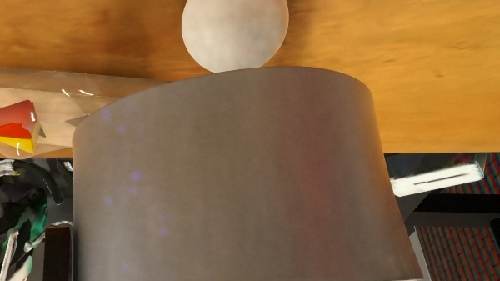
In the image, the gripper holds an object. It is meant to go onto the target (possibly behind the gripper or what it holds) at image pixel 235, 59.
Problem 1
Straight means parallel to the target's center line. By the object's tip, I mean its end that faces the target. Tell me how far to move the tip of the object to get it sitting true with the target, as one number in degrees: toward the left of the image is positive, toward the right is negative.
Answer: -6°
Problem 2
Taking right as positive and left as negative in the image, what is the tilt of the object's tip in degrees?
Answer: -6°
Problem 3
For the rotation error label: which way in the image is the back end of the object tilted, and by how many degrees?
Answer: Right, 6°
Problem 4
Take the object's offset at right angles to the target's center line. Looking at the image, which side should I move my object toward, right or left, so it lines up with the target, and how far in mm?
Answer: Right, 9 mm
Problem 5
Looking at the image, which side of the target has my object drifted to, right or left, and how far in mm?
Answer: Left, 9 mm
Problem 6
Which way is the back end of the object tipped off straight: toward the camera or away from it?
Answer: The back end is tipped away from the camera.
